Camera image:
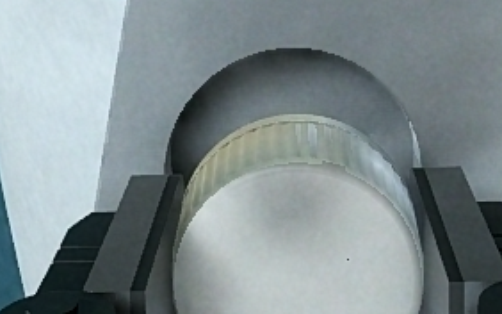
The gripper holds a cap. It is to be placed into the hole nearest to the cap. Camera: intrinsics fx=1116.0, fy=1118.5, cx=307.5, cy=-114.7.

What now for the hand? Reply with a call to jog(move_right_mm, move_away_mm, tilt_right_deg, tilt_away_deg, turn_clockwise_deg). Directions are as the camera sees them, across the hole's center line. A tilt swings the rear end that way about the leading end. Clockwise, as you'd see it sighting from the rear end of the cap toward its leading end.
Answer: jog(-0.3, -3.3, 1, -4, 0)
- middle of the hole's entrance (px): (293, 175)
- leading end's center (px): (297, 226)
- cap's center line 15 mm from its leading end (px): (297, 278)
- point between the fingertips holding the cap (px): (298, 258)
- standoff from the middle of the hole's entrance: 12.3 mm
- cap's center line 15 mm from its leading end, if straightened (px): (298, 270)
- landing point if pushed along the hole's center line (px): (296, 196)
